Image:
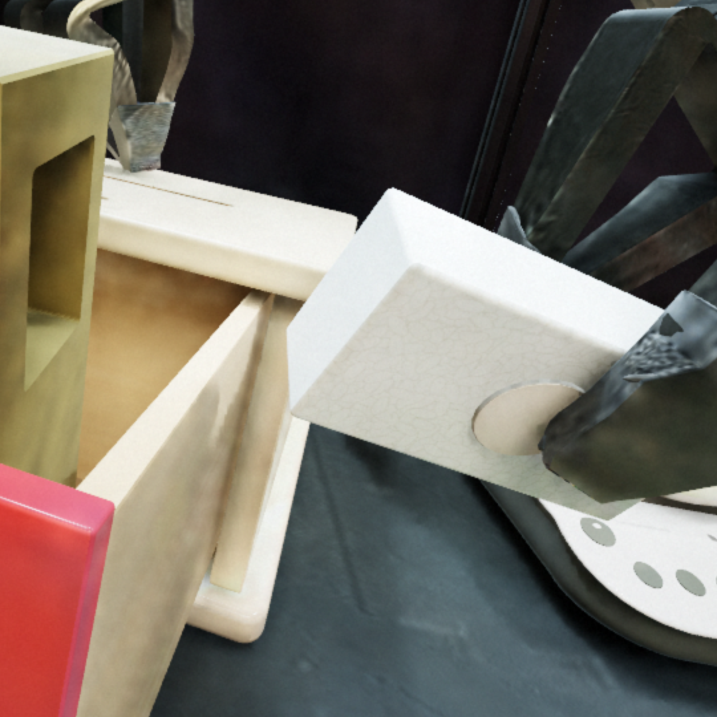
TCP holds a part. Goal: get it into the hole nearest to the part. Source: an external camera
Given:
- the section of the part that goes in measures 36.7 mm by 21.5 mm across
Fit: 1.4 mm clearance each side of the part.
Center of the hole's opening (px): (60, 260)
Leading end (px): (337, 302)
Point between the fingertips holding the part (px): (496, 414)
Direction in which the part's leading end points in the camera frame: [-0.91, -0.36, -0.23]
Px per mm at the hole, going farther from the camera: 2.0
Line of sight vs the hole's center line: 71°
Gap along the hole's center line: 47.5 mm
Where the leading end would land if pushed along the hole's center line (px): (63, 239)
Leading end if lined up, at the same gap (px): (332, 323)
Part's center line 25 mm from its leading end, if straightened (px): (488, 337)

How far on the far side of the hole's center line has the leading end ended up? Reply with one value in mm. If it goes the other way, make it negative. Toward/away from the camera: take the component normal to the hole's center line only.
-0.9

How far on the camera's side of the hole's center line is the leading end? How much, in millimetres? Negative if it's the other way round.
0.9

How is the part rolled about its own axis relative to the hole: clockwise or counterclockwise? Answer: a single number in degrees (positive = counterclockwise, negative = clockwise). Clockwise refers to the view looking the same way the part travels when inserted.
11

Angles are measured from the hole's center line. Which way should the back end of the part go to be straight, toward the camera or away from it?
Toward the camera, by 18°.

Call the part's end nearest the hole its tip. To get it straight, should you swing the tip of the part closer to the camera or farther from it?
farther

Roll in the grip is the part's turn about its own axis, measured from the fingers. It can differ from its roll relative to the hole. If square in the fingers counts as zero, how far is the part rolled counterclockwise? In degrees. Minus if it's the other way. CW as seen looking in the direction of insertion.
18

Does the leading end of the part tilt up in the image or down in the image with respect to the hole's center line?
Up

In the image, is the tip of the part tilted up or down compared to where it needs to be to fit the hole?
up
